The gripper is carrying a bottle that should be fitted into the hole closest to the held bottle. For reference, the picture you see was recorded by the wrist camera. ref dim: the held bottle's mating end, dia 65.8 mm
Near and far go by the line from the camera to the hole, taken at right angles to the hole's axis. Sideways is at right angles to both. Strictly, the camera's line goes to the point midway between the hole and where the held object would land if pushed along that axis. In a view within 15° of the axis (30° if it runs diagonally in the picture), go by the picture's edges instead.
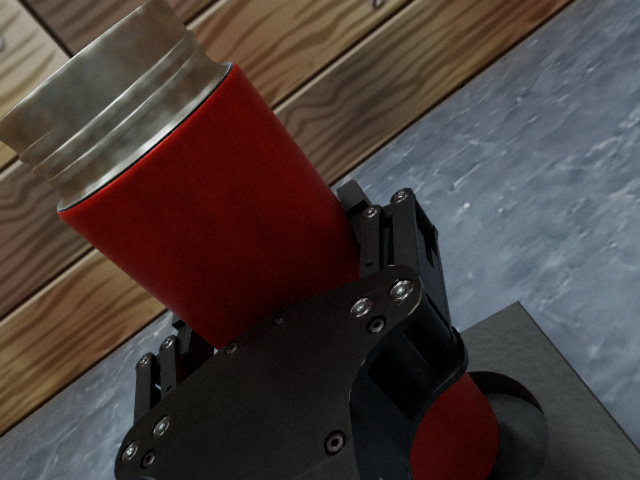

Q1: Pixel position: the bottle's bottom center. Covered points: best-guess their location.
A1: (433,440)
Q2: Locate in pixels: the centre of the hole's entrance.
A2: (473,432)
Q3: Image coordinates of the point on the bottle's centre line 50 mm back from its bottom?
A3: (384,387)
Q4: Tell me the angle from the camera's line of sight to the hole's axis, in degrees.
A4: 33°
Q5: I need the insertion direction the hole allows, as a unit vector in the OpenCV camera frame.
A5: [0.54, 0.69, 0.49]
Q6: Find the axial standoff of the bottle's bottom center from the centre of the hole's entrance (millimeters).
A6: 3.0 mm
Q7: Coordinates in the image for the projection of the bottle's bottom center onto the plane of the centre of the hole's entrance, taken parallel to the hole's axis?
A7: (436,442)
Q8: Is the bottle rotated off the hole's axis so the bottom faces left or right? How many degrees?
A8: right, 1°
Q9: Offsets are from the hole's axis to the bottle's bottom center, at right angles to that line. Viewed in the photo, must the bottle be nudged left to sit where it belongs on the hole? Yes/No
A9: No
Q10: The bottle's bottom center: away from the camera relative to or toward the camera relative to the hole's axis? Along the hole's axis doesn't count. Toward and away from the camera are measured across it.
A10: away
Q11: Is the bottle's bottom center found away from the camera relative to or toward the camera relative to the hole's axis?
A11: away
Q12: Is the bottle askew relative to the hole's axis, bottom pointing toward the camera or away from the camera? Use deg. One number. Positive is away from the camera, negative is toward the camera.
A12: 0
